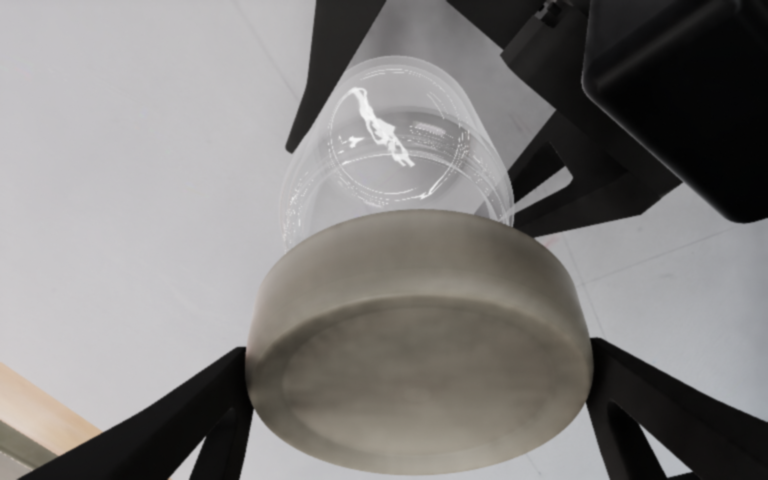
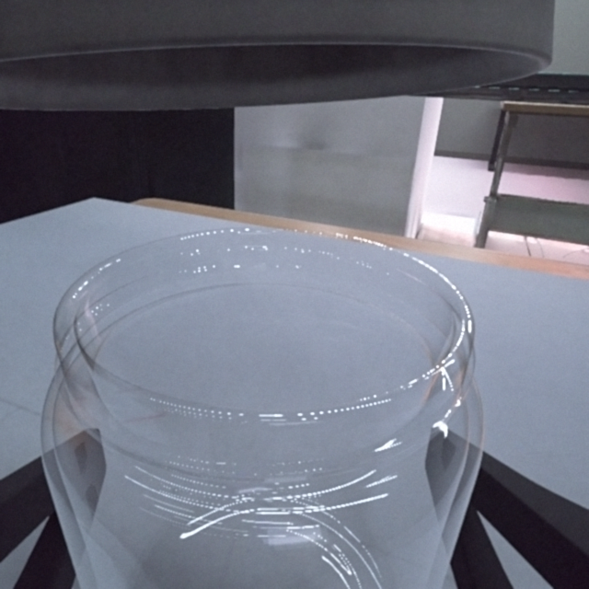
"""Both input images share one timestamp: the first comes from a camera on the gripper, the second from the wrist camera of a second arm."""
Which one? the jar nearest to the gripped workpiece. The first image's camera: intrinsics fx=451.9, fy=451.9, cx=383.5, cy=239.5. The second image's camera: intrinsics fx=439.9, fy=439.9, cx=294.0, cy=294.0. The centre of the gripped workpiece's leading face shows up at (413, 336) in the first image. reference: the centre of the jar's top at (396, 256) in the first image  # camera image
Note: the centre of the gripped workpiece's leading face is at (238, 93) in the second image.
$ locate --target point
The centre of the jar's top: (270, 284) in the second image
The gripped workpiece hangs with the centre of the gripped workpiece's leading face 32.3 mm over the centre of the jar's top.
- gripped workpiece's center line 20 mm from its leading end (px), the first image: (417, 406)
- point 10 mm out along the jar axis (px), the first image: (396, 275)
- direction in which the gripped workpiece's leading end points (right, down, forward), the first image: [0.01, -0.65, 0.76]
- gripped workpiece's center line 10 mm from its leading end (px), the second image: (232, 18)
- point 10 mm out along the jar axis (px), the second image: (271, 233)
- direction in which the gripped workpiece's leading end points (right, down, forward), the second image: [0.05, 0.93, 0.35]
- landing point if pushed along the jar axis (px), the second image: (241, 284)
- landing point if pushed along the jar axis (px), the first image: (409, 264)
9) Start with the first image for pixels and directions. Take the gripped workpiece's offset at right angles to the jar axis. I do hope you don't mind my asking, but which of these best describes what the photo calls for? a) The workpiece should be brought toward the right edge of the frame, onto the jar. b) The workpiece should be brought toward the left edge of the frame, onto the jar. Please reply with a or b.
b
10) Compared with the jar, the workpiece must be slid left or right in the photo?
Left
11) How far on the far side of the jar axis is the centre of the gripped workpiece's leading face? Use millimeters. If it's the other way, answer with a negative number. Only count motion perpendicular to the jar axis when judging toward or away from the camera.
3.3
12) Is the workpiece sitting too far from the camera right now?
Yes
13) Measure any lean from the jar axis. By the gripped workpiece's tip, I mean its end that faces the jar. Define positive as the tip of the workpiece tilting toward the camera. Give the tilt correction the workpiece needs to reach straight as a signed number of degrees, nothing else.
-7
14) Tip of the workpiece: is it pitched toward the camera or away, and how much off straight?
Toward, 7°
